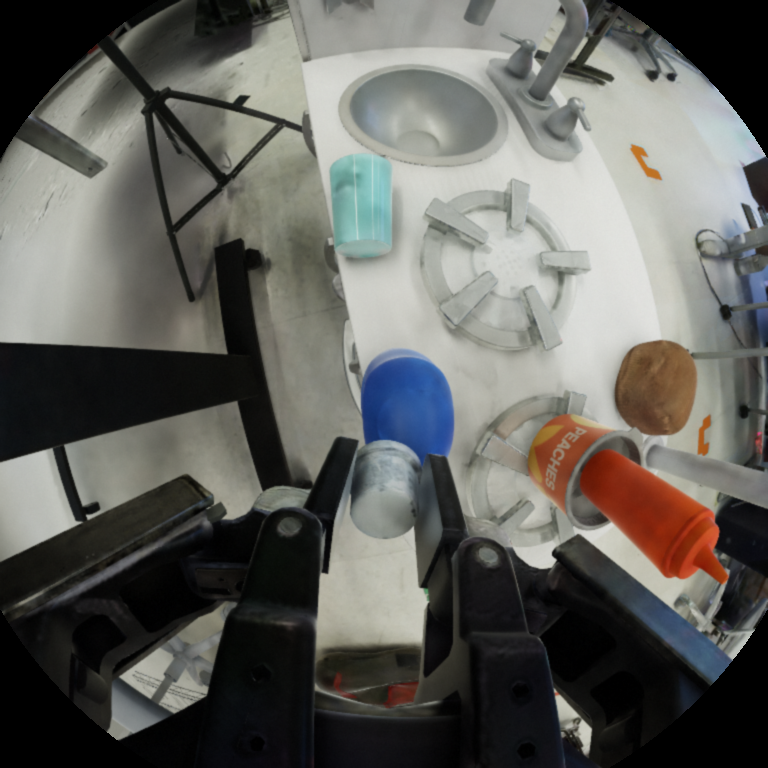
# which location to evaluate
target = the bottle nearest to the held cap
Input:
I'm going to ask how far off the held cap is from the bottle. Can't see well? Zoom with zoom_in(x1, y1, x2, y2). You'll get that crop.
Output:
zoom_in(310, 410, 450, 550)
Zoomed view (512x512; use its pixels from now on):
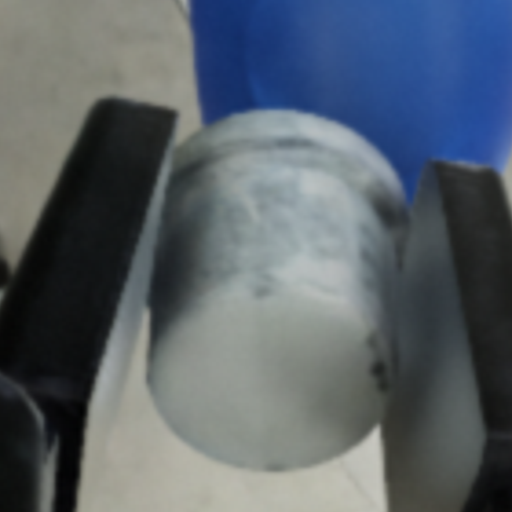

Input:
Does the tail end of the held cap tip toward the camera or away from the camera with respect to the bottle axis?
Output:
Away

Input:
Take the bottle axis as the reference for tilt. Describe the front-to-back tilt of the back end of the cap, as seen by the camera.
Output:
Leaning away from the camera

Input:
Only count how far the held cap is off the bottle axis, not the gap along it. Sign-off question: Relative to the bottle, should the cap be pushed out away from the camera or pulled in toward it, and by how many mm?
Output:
In toward the camera, 7.4 mm

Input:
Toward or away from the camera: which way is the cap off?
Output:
Away from the camera

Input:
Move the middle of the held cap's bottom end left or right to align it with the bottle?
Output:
Right

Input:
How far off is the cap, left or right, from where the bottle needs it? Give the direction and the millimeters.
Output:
12.4 mm left

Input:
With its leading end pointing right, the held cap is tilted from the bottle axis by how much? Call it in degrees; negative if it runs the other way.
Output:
4

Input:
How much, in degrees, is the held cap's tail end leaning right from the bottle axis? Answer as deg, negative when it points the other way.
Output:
-4

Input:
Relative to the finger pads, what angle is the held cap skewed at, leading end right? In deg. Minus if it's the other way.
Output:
-1

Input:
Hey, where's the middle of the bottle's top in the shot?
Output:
(378, 104)

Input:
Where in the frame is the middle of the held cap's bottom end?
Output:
(275, 229)

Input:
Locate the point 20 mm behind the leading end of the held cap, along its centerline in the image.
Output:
(272, 353)

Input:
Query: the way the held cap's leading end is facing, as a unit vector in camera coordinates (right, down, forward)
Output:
[0.02, -0.23, 0.97]

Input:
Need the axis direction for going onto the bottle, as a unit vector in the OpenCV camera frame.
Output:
[-0.01, -0.05, 1.00]

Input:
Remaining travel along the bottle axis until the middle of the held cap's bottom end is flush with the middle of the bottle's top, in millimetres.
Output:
Hard to tell from nearly end-on: probably 3 to 15 mm. A look from the side would settle it.

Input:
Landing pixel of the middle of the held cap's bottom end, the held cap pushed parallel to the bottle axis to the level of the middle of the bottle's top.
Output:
(274, 197)
